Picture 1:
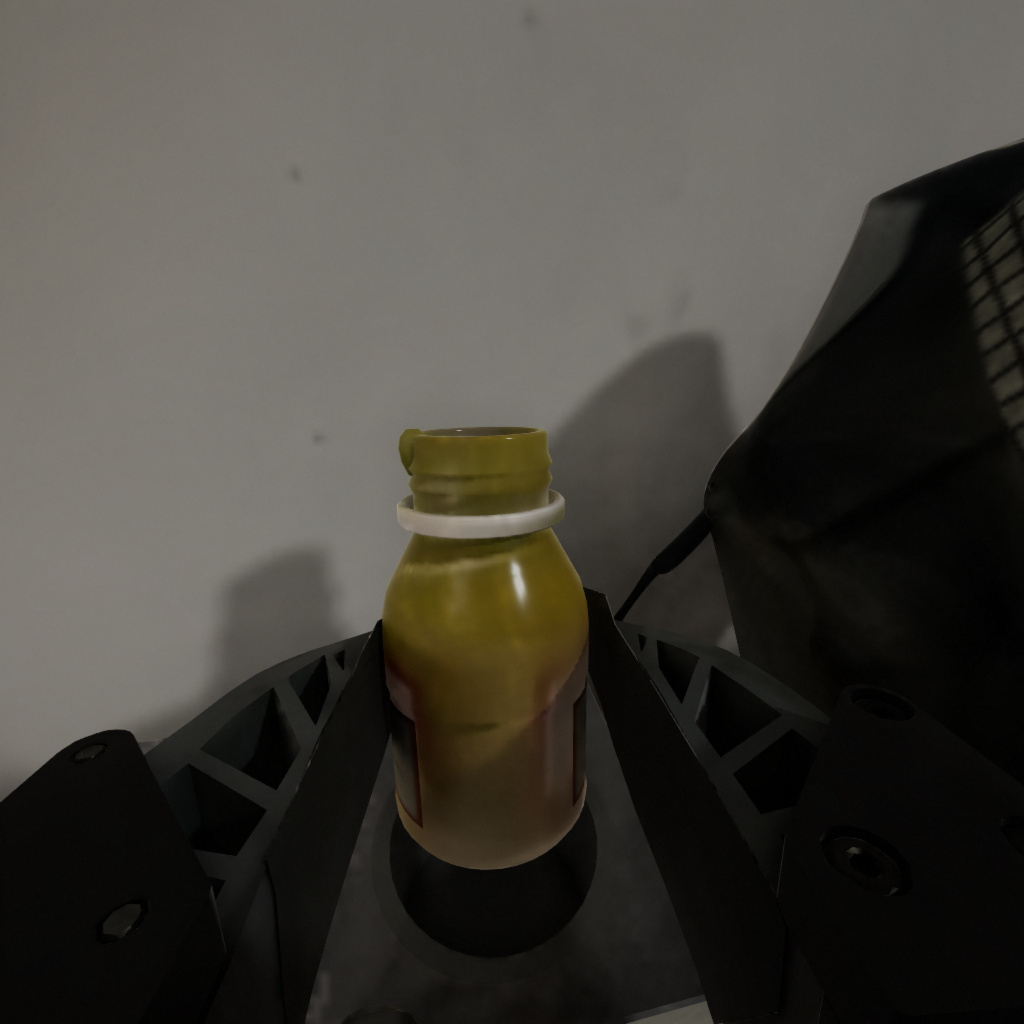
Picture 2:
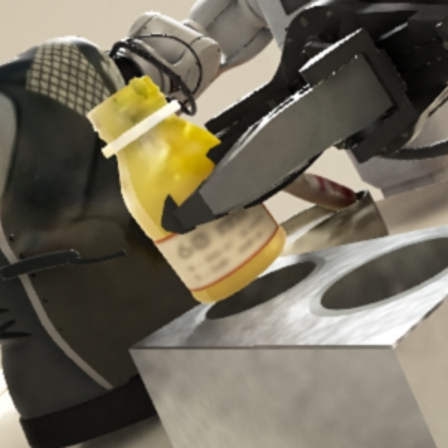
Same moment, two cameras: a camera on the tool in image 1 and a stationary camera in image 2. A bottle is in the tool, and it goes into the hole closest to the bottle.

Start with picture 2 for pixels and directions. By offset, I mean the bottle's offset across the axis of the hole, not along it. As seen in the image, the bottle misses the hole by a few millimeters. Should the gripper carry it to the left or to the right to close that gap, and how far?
To the right, 2.6 mm

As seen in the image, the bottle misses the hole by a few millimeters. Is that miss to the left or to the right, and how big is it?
To the left, 2.6 mm

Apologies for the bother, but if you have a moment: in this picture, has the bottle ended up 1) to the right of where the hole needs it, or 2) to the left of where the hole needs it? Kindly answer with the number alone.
2

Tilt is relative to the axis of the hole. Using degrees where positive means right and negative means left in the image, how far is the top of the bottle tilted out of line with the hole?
-11.3°

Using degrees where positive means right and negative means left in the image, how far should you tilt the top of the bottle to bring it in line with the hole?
11.3°

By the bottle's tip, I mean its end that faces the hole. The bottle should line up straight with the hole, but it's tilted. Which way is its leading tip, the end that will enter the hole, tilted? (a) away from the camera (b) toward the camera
a

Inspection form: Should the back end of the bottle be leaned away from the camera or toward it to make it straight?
The back end should be leaned 6.4° away from the camera.

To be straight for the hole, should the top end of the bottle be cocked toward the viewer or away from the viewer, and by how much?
Away from the viewer, 6.4°

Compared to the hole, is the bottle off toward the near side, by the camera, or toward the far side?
Toward the near side, 1.4 mm.

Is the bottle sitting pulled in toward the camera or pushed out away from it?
Pulled in toward the camera, 1.4 mm.
